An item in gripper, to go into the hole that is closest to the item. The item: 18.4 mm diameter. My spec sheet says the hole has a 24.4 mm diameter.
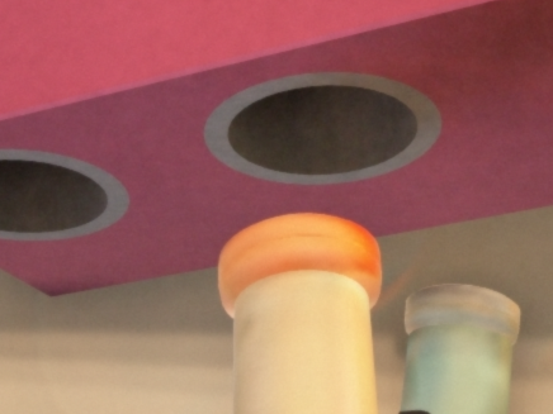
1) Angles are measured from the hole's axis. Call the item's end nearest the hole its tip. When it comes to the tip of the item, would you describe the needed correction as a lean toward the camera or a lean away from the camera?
Toward
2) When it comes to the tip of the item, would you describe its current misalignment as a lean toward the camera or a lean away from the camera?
Away
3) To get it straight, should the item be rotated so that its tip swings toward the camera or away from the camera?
Toward the camera
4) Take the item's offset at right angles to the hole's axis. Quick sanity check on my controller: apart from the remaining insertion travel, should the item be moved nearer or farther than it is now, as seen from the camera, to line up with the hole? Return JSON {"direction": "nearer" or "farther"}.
{"direction": "farther"}
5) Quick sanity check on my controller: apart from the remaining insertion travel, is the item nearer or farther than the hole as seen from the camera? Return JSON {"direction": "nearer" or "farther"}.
{"direction": "nearer"}
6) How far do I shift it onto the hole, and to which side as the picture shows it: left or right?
3.3 mm to the right
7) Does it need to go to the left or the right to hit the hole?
right
